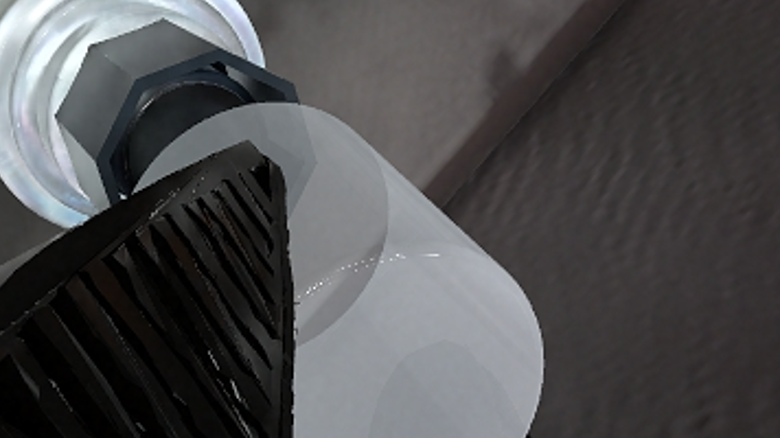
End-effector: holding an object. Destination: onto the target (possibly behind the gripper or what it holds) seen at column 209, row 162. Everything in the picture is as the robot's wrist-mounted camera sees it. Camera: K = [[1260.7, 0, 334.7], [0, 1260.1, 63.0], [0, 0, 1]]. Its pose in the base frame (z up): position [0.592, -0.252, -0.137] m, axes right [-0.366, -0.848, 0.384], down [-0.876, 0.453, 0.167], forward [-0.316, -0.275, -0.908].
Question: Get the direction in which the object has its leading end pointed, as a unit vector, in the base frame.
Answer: [0.13, -0.07, -0.99]
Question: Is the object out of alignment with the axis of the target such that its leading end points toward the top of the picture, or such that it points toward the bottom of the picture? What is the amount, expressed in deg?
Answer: up, 8.2 deg
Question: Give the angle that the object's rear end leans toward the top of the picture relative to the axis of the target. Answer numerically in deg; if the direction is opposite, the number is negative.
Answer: -8.2
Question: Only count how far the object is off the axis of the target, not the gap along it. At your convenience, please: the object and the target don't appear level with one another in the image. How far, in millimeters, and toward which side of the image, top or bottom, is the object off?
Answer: Toward the bottom, 7.3 mm
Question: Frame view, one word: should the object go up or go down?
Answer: up
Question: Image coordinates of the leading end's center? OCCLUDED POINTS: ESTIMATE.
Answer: (258, 236)
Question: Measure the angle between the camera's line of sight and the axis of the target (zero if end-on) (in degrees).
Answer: 22.2 deg
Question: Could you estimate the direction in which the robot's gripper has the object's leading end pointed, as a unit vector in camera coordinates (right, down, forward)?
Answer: [-0.37, -0.31, 0.88]
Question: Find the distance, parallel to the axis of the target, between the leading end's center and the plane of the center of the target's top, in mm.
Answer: 6.2 mm
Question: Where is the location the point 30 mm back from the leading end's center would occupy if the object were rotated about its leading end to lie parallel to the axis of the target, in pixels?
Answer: (370, 335)
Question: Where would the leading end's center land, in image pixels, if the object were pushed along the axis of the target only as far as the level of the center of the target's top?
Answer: (240, 220)
